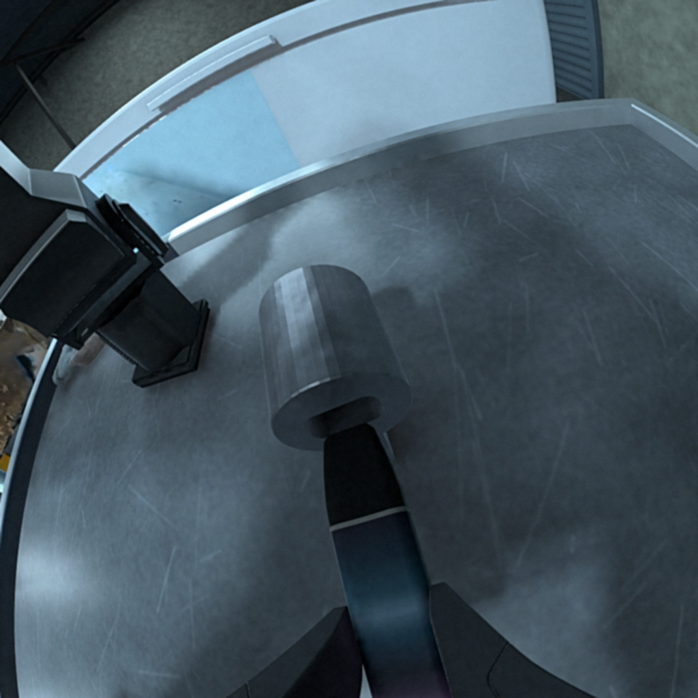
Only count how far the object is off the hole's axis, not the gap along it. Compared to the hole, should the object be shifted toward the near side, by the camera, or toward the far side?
Toward the far side, 3.6 mm.
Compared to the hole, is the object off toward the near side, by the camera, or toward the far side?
Toward the near side, 3.6 mm.
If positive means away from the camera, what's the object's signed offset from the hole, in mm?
-3.6 mm
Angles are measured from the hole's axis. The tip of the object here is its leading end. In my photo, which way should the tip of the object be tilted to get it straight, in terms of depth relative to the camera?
Away from the camera
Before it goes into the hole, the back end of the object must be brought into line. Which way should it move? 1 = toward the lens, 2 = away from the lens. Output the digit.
1
